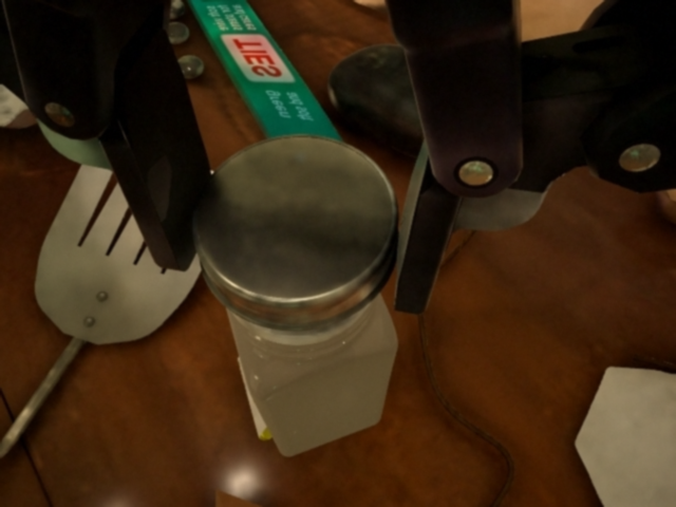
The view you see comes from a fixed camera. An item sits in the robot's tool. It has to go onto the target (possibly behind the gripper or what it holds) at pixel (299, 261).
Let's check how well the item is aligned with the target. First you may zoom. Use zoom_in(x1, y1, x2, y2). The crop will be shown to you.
zoom_in(190, 60, 550, 420)
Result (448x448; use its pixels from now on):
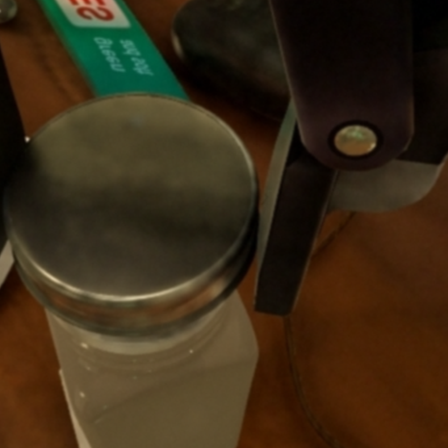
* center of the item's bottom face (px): (135, 222)
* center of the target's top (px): (136, 250)
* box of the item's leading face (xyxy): [12, 125, 259, 338]
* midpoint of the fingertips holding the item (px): (132, 247)
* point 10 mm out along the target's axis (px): (132, 221)
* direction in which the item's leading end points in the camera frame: [0.02, 0.50, 0.86]
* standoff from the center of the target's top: 10 mm
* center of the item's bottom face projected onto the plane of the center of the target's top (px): (139, 252)
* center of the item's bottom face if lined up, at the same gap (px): (132, 220)

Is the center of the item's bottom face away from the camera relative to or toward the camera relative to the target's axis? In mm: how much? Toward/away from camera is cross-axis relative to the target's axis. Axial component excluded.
0 mm

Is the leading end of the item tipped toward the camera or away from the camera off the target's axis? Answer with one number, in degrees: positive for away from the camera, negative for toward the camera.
2.1

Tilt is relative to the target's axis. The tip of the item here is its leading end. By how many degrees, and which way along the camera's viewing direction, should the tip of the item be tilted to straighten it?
2.1° toward the camera

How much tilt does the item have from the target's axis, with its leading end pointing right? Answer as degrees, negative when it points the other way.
1.5

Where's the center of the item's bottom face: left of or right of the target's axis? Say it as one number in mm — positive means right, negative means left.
1
